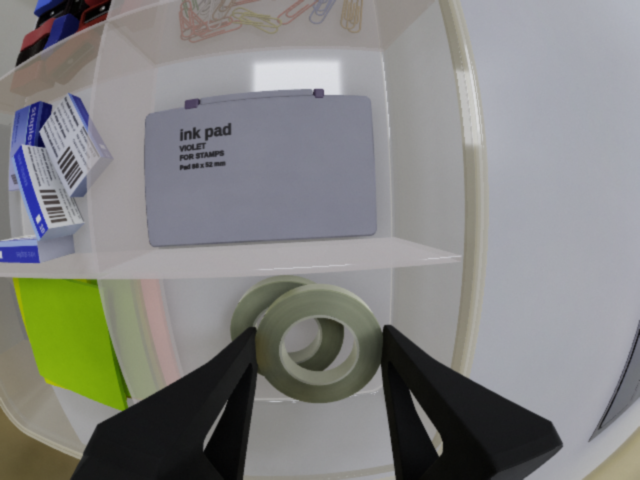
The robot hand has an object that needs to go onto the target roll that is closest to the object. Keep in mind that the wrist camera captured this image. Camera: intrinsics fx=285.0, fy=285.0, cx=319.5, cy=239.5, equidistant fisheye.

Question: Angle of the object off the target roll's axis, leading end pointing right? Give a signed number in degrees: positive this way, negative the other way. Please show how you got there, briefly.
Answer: Leading end at (319, 341)
10 mm back along its center line: (319, 352)
If it were straight, that would be at (320, 353)
The difference has a component of 1.6 px left
At about 2.53 px/mm, that's 1.6 / 2.53 = 0.6 mm
Its back end leans asin(0.6 / 10) = 3° that way, so its leading end points right
=> 3

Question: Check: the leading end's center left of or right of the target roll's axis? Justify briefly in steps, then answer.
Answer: Leading end at (319, 341), target roll at (286, 335)
Gap along the axis ≈ 6.8 mm
Pushed straight on, it lands at (317, 334)
Its miss has a component of 31.0 px right
Scale that way ≈ 2.23 px/mm
Offset = 31.0 / 2.23 = 13.9 mm
=> right

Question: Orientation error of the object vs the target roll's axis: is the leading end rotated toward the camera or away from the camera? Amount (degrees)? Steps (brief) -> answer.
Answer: Leading end at (319, 341)
10 mm back along its center line: (319, 352)
If it were straight, that would be at (320, 353)
The difference has a component of 1.6 px toward the camera
At about 2.12 px/mm, that's 1.6 / 2.12 = 0.8 mm
Its back end leans asin(0.8 / 10) = 5° that way, so its leading end points away from the camera
=> away, 5°
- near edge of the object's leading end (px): (317, 283)
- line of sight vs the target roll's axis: 27°
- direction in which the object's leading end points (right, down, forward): [-0.01, -0.07, 1.00]
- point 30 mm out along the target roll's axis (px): (284, 373)
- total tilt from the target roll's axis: 6°
